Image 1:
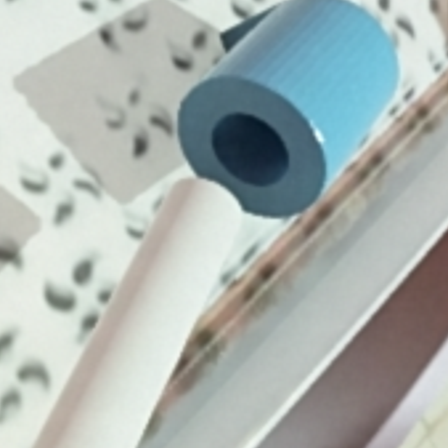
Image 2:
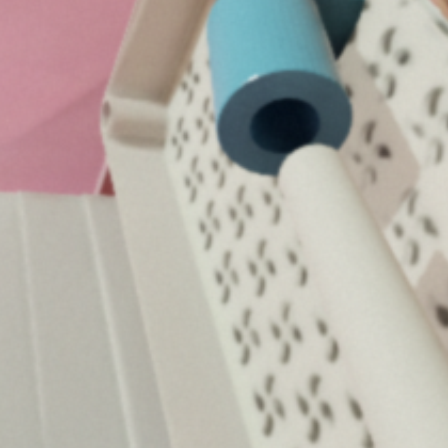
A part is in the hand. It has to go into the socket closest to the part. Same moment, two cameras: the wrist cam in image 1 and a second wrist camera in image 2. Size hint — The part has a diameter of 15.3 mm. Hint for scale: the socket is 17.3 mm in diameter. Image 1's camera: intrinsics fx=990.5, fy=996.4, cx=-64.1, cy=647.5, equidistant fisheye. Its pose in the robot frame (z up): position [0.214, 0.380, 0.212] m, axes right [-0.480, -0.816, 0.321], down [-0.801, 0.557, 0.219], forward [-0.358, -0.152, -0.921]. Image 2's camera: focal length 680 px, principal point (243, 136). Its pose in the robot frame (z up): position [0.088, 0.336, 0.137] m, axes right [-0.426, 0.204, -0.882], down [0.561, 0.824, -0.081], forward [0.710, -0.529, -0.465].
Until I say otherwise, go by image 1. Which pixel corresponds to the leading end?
(204, 206)

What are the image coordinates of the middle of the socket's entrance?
(249, 150)

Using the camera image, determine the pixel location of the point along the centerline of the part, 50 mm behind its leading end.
(104, 405)

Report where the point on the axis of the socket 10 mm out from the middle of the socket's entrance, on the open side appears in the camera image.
(228, 174)

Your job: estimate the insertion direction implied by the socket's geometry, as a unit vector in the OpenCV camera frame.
[0.59, -0.76, 0.27]

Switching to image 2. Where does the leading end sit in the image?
(312, 174)

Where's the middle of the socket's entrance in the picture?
(285, 126)

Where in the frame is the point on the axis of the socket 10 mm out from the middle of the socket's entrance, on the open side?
(290, 153)

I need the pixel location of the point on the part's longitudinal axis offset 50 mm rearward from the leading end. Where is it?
(386, 339)

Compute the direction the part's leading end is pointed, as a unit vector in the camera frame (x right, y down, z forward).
[-0.15, -0.49, 0.86]

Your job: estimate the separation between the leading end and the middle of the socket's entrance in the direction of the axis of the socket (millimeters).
17.9 mm

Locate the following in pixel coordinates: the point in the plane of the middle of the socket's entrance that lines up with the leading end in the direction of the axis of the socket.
(299, 124)

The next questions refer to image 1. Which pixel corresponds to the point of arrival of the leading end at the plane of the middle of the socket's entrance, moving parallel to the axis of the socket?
(243, 161)

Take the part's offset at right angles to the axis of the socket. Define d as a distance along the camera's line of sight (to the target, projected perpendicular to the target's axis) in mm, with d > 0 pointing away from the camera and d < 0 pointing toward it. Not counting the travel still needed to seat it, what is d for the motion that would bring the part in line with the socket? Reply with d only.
-3.6

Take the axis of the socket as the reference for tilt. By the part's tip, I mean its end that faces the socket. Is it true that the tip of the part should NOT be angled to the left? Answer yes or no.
yes

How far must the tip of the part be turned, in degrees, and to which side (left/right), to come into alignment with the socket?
10 degrees, right

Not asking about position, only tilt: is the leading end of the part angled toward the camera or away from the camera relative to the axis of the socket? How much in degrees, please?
Toward, 3°
